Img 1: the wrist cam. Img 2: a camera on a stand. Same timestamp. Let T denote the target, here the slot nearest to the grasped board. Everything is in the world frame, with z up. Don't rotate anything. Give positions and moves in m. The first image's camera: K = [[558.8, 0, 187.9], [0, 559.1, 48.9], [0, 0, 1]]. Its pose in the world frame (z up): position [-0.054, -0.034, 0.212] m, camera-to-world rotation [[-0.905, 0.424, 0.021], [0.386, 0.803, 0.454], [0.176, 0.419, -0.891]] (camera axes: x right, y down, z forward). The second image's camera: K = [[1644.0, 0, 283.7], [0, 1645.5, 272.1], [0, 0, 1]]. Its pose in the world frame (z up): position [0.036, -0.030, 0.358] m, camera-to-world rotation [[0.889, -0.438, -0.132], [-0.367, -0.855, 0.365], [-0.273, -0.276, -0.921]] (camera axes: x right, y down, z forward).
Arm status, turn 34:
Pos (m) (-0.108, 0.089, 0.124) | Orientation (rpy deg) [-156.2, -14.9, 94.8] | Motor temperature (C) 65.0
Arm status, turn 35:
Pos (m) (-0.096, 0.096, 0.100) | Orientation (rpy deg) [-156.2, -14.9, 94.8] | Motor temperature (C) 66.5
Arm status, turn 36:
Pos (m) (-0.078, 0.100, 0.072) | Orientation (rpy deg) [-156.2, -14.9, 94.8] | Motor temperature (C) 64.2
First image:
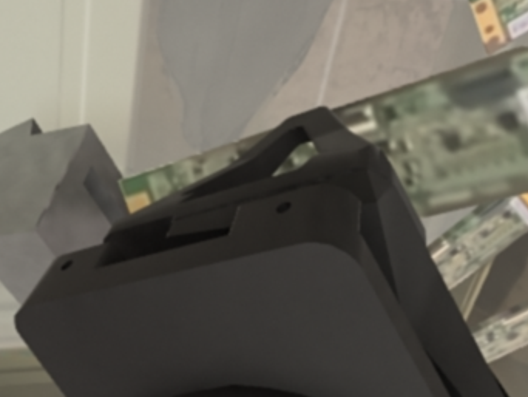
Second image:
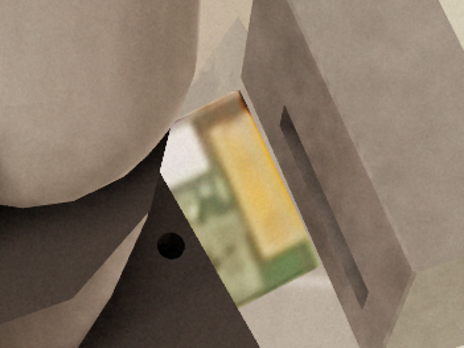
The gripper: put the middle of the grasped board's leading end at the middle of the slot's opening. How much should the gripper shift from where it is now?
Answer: (0.006, -0.009, -0.002)
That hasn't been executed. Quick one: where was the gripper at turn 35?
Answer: (-0.096, 0.096, 0.100)
